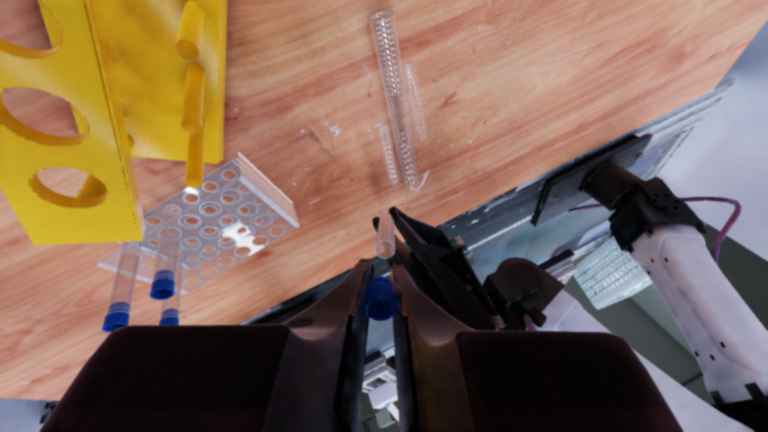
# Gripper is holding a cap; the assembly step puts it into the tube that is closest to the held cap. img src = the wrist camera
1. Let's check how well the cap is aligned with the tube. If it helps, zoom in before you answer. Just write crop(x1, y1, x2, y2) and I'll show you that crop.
crop(310, 210, 440, 340)
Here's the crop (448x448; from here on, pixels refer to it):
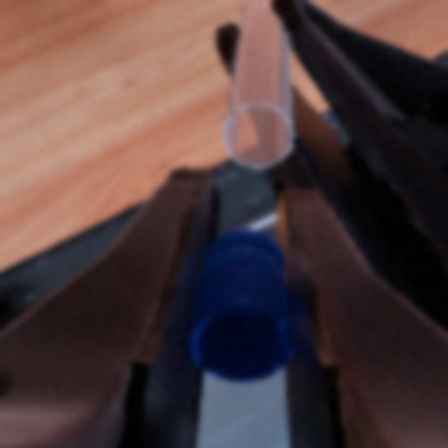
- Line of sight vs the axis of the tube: 24 degrees
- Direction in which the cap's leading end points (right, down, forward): [0.02, -0.46, 0.89]
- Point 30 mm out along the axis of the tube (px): [252, 223]
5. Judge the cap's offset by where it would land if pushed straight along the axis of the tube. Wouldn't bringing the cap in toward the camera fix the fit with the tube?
Yes
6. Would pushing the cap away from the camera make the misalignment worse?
Yes
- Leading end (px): [244, 253]
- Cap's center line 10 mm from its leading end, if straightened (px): [241, 294]
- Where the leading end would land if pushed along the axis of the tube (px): [251, 152]
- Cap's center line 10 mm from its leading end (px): [242, 306]
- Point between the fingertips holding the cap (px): [244, 172]
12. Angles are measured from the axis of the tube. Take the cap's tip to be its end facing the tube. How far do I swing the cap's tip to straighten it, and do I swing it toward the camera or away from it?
10°, away from the camera
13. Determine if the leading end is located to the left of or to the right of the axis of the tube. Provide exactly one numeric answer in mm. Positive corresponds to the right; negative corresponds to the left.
-0.9
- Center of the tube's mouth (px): [257, 135]
